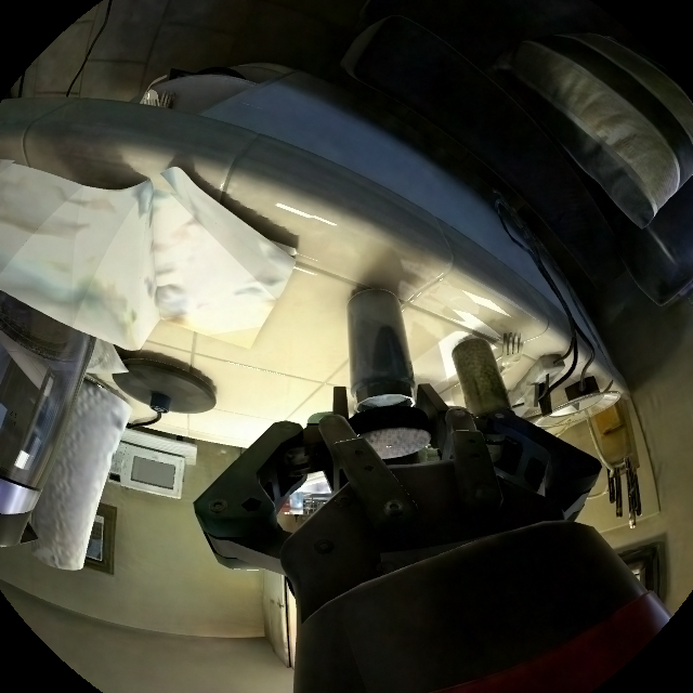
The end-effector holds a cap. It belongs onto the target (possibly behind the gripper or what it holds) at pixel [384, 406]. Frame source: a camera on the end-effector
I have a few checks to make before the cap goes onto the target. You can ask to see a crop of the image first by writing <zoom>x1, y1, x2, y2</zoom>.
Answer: <zoom>300, 300, 480, 480</zoom>
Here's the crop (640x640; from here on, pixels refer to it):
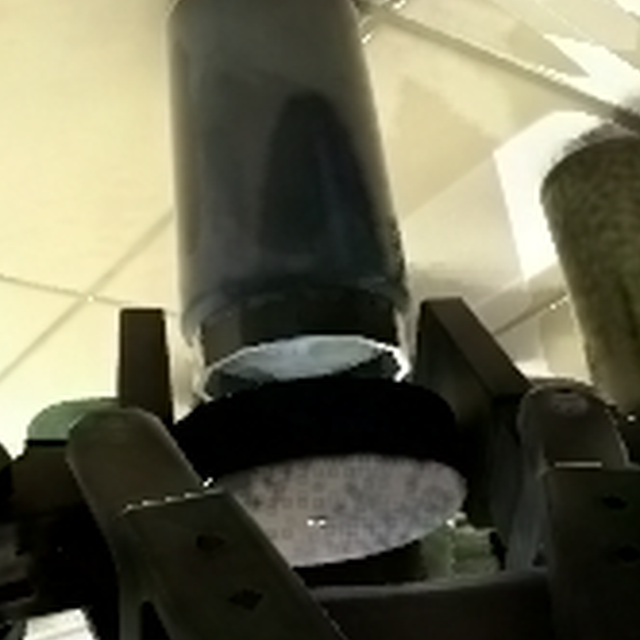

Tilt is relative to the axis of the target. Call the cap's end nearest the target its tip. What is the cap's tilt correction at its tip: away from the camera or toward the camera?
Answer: The tip needs 6° toward the camera.

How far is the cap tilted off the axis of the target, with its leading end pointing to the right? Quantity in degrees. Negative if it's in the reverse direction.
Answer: 0

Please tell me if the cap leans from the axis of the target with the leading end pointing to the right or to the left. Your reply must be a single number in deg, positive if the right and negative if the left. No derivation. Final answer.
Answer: 0

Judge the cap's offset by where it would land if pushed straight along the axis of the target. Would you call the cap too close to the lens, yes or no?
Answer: Yes

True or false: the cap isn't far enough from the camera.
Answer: True
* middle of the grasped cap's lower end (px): [308, 444]
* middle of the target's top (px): [302, 380]
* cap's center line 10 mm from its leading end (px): [315, 506]
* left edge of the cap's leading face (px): [161, 459]
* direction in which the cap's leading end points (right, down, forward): [-0.03, -0.77, 0.64]
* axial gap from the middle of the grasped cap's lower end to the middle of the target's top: 20 mm
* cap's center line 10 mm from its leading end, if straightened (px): [314, 508]
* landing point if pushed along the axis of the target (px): [295, 324]
